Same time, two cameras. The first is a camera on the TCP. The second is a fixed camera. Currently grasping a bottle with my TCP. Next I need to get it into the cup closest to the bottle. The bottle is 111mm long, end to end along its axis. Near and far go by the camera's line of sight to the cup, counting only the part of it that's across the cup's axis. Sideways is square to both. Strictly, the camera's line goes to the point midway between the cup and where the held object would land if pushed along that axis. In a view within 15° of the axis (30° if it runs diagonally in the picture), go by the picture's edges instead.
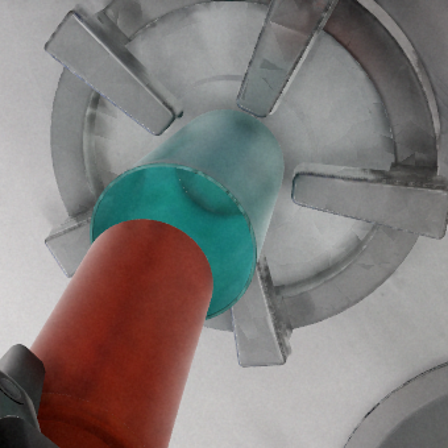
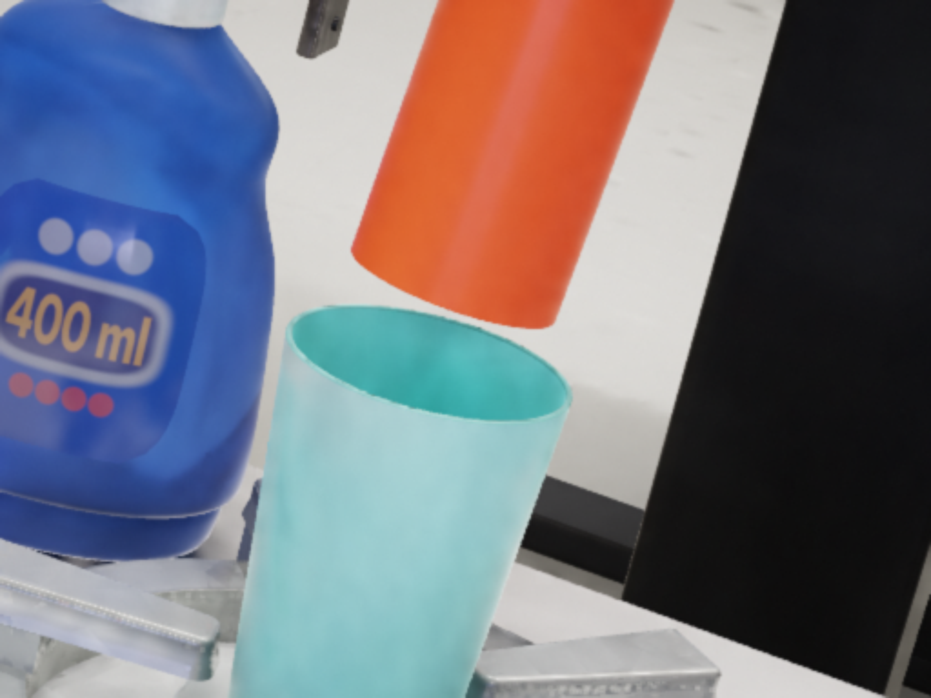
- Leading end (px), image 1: [147, 279]
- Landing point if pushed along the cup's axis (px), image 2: [431, 370]
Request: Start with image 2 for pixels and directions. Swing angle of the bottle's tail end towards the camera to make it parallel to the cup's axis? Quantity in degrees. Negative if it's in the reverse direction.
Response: 5
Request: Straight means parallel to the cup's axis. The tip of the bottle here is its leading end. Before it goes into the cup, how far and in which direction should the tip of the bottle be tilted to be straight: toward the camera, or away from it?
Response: 5° away from the camera
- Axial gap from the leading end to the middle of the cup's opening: 15 mm
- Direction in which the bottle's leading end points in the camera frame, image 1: [0.24, -0.45, 0.86]
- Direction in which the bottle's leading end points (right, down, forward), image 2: [-0.33, 0.91, 0.25]
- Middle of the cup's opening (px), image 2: [429, 361]
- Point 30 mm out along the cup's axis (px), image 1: [135, 296]
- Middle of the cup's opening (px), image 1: [170, 246]
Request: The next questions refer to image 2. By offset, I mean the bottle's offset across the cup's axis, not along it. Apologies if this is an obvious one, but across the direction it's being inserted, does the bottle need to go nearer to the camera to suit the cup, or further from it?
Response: further
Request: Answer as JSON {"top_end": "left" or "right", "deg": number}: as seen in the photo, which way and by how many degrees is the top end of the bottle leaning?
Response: {"top_end": "right", "deg": 5}
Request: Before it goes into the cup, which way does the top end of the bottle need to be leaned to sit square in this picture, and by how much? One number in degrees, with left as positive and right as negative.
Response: 5°
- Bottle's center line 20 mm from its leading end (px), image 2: [494, 170]
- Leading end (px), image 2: [452, 286]
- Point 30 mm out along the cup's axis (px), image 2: [474, 189]
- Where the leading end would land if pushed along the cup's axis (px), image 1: [163, 256]
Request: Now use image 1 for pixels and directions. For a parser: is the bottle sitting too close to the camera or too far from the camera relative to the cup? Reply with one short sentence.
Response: It is too far from the camera.
